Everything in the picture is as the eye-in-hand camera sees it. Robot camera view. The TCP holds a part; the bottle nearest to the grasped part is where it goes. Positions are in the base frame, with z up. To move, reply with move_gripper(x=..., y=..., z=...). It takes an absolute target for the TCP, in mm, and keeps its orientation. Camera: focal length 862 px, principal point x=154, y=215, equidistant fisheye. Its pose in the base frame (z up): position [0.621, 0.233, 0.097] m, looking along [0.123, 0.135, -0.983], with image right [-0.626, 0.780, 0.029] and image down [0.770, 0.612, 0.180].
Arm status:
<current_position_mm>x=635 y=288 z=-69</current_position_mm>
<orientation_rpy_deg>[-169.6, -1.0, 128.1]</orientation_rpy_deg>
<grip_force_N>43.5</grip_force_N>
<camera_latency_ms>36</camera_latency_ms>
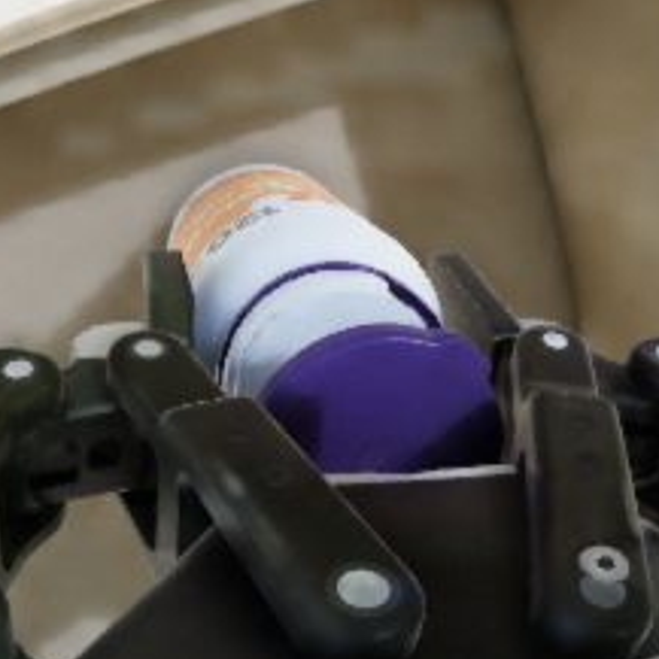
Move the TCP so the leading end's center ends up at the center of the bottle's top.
move_gripper(x=635, y=288, z=-89)

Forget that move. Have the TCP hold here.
move_gripper(x=635, y=288, z=-69)
